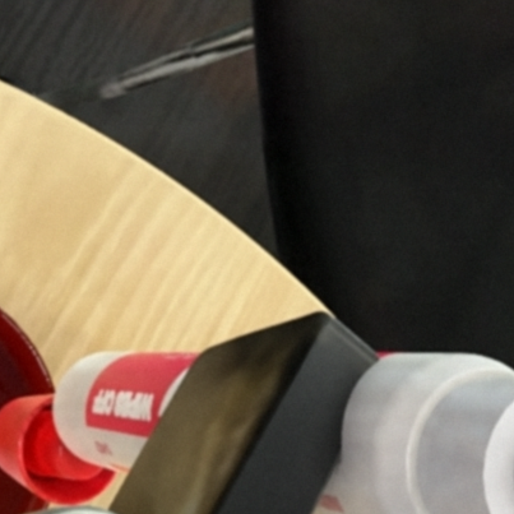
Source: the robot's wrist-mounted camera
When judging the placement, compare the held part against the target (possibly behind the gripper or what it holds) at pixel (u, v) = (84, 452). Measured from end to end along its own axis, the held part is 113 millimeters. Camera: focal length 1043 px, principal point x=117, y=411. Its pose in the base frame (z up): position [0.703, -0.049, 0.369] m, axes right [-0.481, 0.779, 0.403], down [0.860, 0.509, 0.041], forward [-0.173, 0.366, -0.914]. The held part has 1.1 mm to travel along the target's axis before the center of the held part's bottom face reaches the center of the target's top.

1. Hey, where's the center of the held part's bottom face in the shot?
x=105, y=408
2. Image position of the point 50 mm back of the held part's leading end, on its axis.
x=243, y=427
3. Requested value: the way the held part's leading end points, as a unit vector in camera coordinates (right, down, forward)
[-0.33, -0.05, 0.94]
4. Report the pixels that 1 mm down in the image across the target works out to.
6.2
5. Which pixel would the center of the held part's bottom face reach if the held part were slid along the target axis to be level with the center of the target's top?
x=102, y=408
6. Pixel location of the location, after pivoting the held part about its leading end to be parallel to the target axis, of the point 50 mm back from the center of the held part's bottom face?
x=272, y=424
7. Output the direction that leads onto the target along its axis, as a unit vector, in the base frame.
[0.00, 0.00, -1.00]
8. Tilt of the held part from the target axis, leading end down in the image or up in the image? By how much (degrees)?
up, 1 degree
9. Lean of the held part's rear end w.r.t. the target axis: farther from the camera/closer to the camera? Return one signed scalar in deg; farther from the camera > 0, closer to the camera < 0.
-4
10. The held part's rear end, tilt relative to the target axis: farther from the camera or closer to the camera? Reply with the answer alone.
closer
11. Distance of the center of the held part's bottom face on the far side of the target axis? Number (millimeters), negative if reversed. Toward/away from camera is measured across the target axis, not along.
+2.0
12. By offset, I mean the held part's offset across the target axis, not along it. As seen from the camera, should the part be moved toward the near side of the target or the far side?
near
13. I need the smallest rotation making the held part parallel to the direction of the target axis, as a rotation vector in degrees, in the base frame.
[-4, -2, 0]
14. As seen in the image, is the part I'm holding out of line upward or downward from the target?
upward
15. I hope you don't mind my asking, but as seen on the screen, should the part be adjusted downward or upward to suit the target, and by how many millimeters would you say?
Downward, 7.5 mm
